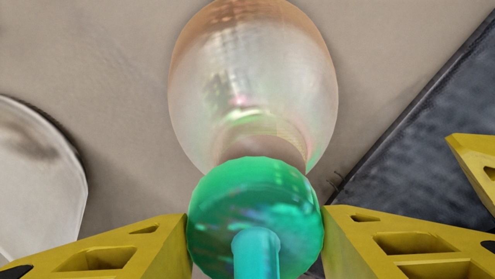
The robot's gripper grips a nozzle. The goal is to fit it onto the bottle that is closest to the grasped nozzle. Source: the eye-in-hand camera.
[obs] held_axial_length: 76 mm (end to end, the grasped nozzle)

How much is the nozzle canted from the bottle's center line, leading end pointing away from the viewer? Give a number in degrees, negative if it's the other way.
1
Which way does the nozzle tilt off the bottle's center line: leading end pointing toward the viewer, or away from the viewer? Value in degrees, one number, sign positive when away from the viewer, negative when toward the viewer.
1
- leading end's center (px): (253, 210)
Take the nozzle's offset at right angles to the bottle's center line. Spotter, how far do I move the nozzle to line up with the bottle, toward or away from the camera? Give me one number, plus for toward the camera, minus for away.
+3 mm
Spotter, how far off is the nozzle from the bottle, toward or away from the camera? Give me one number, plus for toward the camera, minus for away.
-3 mm
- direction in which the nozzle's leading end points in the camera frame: [-0.03, -0.46, 0.89]
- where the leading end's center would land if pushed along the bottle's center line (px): (251, 182)
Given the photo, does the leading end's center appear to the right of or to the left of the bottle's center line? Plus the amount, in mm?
left, 3 mm
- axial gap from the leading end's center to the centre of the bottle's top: 12 mm
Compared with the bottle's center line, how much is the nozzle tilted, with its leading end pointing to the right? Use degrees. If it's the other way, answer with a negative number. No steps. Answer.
0
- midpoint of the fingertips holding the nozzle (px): (255, 229)
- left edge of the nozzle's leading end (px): (189, 216)
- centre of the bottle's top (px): (261, 173)
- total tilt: 1 deg
